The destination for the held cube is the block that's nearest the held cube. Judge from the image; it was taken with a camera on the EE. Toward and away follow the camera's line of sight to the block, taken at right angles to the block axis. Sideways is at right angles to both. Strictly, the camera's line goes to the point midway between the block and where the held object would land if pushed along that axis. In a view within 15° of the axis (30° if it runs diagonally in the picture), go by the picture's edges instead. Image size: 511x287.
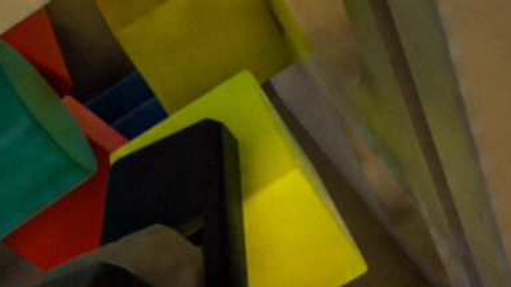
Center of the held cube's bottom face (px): (217, 161)
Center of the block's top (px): (210, 50)
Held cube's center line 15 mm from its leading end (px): (236, 212)
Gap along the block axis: 21.1 mm
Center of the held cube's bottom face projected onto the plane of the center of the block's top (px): (184, 107)
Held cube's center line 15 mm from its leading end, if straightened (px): (244, 207)
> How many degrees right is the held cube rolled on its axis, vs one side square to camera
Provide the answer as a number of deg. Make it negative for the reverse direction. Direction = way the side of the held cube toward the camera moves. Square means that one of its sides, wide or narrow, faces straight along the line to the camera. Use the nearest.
-14
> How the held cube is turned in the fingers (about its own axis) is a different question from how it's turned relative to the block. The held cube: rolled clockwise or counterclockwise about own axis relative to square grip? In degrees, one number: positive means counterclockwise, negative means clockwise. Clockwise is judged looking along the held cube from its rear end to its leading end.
-1
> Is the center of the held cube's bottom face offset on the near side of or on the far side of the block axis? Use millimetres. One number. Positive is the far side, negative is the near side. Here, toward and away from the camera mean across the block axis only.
+8.1
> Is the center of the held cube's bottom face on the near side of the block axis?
No
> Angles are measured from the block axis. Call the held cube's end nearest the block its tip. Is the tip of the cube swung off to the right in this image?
Yes.
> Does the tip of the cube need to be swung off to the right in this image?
No.
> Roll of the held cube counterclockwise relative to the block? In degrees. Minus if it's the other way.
+4
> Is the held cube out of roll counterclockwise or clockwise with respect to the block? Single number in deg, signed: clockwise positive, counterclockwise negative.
-4
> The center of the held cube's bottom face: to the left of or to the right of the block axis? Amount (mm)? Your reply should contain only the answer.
11.1 mm left
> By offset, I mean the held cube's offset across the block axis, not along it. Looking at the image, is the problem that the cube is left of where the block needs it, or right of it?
It's left of it.
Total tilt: 7°
